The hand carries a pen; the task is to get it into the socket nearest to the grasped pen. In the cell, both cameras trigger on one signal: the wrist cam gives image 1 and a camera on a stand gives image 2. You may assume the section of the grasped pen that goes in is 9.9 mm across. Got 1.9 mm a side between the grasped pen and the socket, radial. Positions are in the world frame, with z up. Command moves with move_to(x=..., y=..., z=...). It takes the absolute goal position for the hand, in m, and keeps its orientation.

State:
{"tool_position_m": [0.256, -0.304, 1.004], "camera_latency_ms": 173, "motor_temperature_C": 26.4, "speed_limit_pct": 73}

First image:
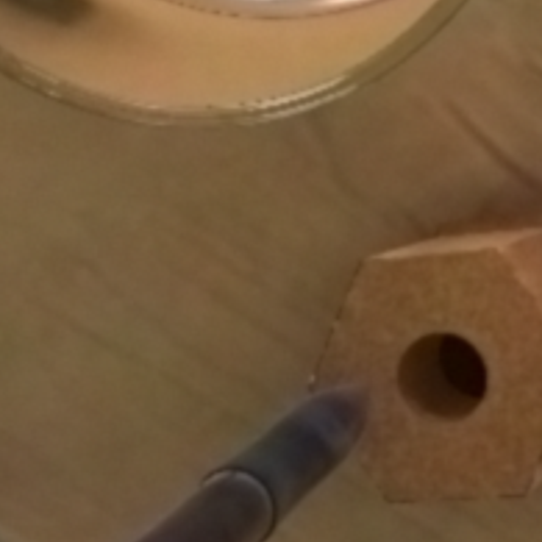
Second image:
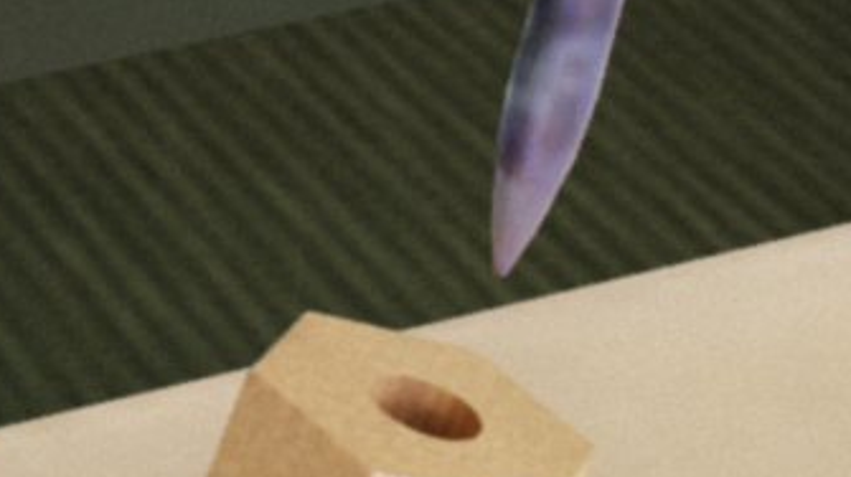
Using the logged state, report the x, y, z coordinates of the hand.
[0.256, -0.304, 1.004]
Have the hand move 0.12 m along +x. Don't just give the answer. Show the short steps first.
Now at [0.256, -0.304, 1.004]
Move by [0.120, 0.000, 0.000]
x: 0.256 + 0.120 = 0.376
y: -0.304 + 0.000 = -0.304
z: 1.004 + 0.000 = 1.004
=> move_to(x=0.376, y=-0.304, z=1.004)
